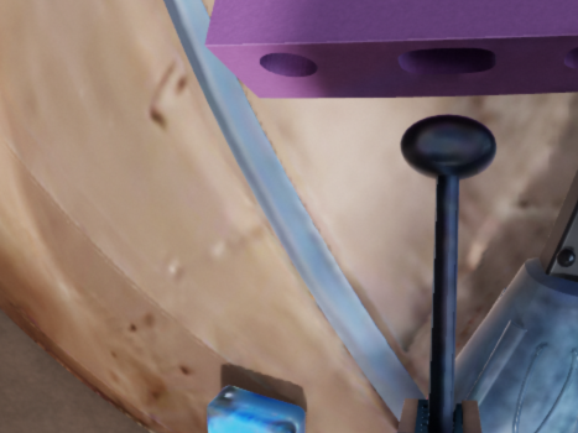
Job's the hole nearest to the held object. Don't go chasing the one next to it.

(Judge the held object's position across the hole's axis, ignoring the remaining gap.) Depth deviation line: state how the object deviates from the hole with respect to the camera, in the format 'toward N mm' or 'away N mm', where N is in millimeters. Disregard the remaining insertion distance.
away 12.8 mm
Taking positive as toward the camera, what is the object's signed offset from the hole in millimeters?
-12.8 mm
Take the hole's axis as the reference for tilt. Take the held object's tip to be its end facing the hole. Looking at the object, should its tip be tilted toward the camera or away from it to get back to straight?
toward
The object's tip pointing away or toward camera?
away
